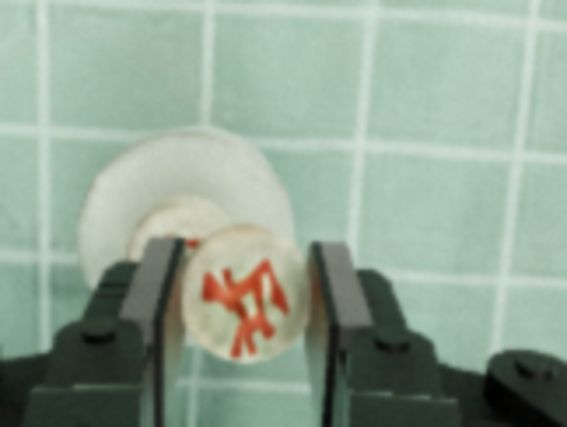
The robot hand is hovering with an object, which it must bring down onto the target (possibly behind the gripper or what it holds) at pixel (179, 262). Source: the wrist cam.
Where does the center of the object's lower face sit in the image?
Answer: [246, 285]
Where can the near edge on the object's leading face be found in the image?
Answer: [262, 223]
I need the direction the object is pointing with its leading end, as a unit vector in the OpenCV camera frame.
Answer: [-0.03, -0.16, 0.99]
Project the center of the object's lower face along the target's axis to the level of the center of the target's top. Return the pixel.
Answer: [249, 249]
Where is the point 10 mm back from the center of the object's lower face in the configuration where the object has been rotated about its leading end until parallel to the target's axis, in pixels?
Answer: [245, 301]
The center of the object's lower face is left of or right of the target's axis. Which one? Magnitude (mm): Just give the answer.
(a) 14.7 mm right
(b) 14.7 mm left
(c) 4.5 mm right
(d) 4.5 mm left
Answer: a
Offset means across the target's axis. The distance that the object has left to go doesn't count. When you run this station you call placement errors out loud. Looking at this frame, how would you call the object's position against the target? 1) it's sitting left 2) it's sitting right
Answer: 2
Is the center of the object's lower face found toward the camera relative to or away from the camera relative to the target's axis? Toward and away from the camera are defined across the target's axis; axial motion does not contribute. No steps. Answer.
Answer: toward
